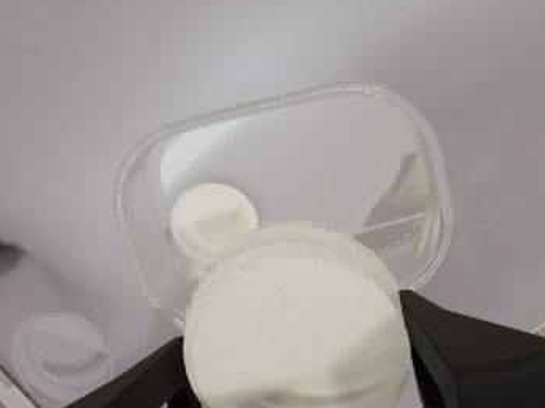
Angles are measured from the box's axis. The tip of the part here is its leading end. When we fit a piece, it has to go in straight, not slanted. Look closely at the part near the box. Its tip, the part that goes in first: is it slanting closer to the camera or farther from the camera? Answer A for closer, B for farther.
B
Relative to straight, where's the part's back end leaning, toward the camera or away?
It's leaning toward the camera.
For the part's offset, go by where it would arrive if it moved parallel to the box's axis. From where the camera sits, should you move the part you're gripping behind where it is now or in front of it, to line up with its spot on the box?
Behind
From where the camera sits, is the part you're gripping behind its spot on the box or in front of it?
In front
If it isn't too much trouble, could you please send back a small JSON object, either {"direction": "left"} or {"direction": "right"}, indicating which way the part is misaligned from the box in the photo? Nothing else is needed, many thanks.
{"direction": "right"}
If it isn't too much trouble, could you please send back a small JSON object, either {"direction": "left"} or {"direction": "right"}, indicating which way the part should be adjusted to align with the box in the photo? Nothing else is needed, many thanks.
{"direction": "left"}
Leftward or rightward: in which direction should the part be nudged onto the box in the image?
Leftward
